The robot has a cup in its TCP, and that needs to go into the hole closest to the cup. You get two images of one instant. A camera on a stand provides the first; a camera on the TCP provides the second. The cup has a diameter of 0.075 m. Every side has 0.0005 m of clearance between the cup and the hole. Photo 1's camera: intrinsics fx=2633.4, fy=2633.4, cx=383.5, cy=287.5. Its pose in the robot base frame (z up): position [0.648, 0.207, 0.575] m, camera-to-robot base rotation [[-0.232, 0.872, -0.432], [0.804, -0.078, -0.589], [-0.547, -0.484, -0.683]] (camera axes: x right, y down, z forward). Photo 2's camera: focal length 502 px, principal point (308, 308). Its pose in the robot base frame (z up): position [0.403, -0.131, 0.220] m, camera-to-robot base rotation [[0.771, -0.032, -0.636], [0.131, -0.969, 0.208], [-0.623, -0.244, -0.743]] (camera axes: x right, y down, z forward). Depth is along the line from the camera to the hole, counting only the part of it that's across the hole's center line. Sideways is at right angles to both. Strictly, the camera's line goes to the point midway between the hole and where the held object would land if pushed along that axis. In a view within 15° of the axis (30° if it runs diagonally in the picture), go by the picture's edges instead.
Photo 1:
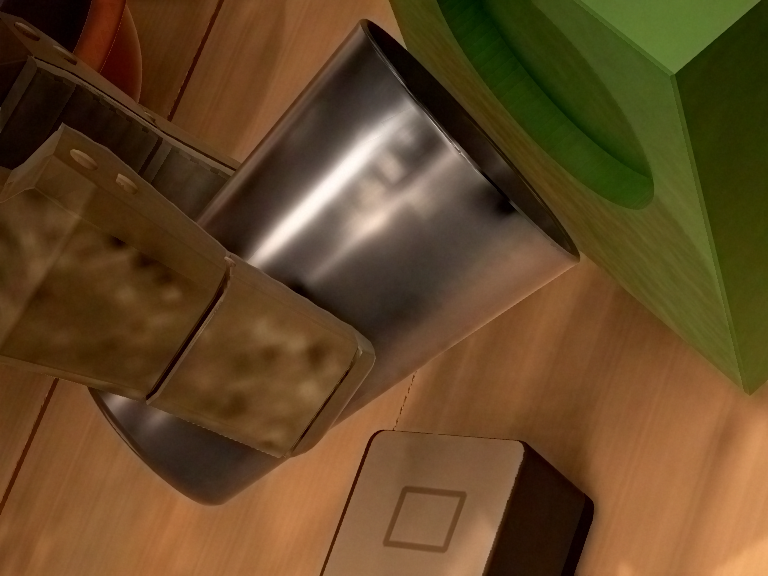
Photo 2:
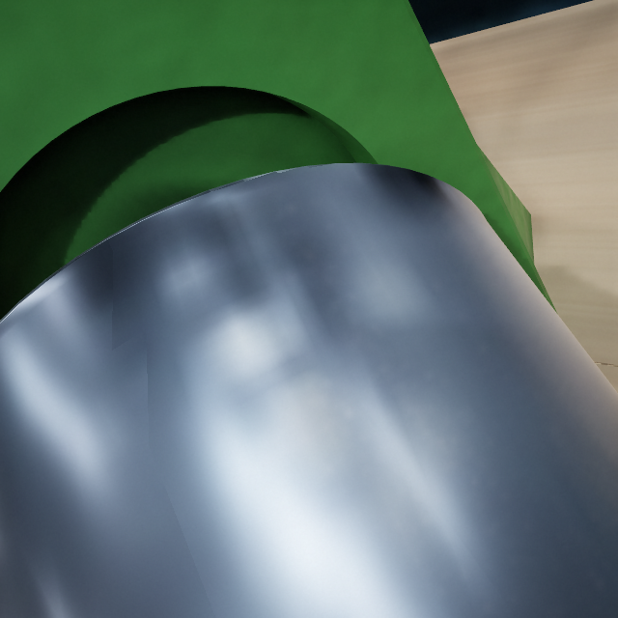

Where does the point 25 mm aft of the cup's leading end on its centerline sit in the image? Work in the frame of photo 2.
(353, 578)
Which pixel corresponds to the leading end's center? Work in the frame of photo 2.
(265, 399)
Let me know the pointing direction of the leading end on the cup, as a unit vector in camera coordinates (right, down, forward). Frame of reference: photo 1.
[0.74, -0.66, -0.15]
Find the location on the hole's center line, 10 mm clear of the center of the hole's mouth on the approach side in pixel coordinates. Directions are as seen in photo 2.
(242, 356)
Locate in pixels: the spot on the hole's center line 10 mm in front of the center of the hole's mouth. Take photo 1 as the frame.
(507, 109)
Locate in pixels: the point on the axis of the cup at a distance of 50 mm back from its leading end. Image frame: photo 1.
(313, 282)
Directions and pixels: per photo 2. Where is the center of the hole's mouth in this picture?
(224, 326)
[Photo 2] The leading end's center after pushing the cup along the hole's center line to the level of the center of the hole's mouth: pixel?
(224, 330)
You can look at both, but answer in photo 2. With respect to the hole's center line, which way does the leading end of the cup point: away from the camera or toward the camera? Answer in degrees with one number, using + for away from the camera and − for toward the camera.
-19
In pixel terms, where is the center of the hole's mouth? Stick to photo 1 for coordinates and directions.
(539, 81)
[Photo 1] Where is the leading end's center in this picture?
(473, 138)
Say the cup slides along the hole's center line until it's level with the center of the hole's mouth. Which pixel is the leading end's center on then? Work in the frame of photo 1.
(539, 82)
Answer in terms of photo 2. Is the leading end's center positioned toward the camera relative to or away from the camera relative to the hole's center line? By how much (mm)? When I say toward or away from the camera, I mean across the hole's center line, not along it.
Away, 0.7 mm
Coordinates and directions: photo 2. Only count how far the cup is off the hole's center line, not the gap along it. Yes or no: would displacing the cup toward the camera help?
Yes
